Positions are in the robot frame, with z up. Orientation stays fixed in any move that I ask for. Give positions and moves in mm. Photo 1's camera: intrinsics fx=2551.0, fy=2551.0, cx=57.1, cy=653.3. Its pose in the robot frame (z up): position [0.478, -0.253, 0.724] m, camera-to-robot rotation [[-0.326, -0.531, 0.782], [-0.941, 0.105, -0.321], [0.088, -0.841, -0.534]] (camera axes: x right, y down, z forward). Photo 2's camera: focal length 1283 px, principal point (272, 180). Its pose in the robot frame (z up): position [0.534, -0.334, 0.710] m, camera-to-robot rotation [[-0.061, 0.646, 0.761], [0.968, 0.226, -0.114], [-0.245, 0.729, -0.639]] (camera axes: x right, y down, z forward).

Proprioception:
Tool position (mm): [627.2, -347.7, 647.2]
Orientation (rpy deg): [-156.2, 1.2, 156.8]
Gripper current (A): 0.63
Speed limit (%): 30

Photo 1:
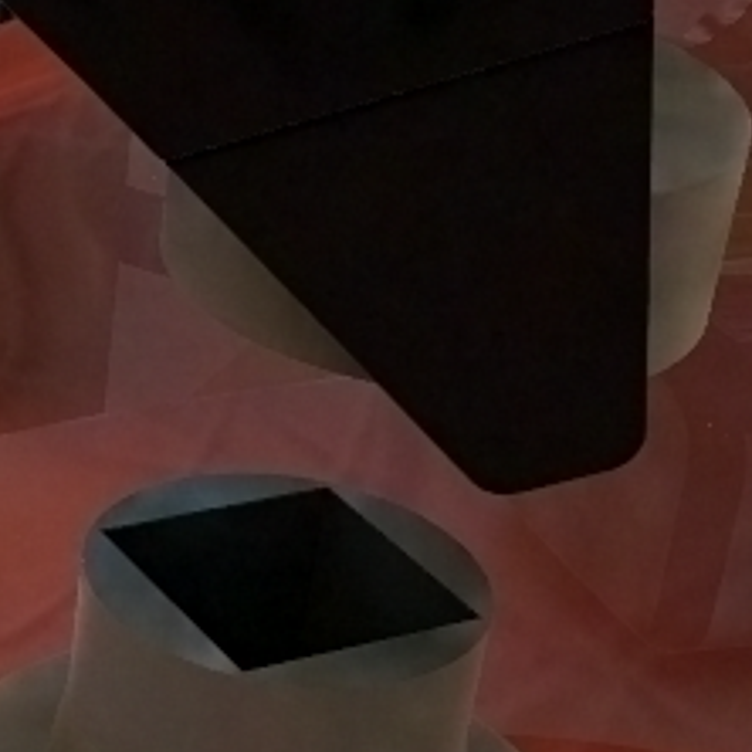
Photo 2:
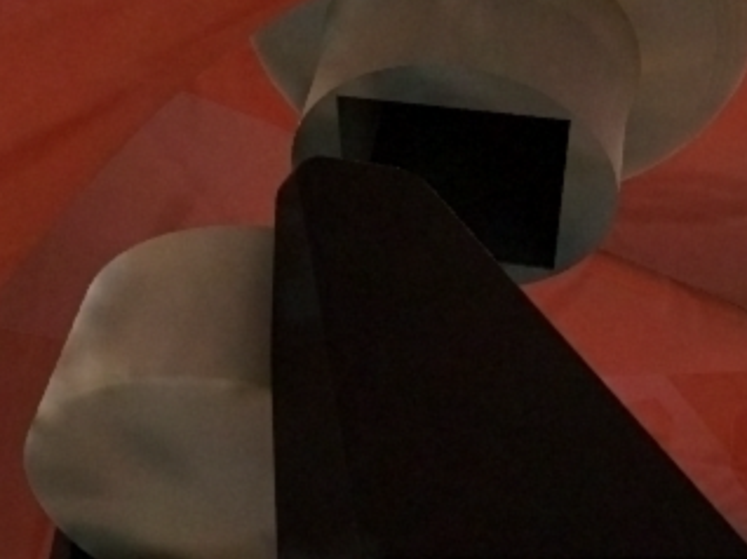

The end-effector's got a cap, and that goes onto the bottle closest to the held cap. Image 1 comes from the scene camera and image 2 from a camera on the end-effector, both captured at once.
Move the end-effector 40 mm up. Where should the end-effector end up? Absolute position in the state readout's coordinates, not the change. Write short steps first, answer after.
Now at [627.2, -347.7, 647.2]
Move by [0.0, 0.0, 40.0]
x: 627.2 + 0.0 = 627.2
y: -347.7 + 0.0 = -347.7
z: 647.2 + 40.0 = 687.2
Answer: [627.2, -347.7, 687.2]
